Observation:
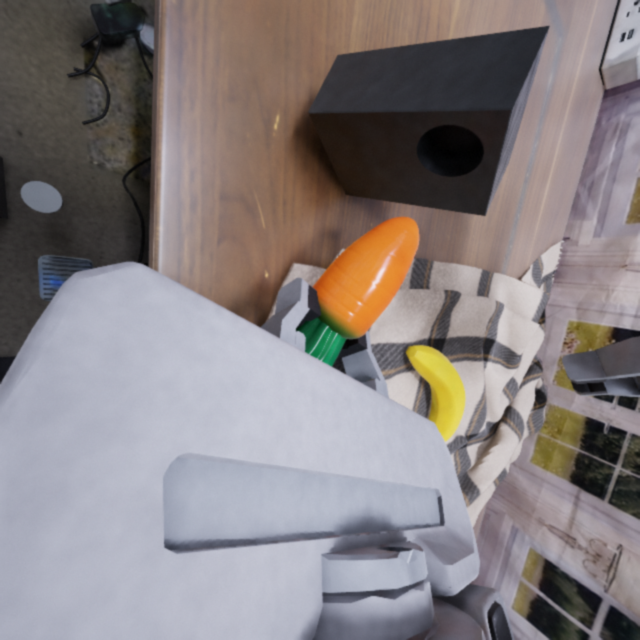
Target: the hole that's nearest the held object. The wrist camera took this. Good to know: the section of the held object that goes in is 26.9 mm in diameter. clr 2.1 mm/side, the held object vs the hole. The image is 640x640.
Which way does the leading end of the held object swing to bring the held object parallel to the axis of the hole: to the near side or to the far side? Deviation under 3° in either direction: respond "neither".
Far side

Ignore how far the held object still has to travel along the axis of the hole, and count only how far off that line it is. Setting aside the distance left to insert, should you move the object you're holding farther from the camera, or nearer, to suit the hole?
Nearer

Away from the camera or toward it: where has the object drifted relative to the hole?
Away from it

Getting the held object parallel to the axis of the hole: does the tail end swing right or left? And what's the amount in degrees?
15° right

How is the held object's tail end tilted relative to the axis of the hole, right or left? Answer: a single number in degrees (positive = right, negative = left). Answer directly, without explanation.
-15
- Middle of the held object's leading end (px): [412, 220]
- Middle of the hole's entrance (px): [448, 153]
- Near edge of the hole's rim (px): [461, 125]
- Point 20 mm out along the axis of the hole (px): [431, 188]

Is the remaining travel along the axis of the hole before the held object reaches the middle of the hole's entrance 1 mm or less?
No
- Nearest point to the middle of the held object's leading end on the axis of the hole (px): [423, 206]
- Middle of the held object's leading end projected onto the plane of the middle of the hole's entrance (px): [434, 172]
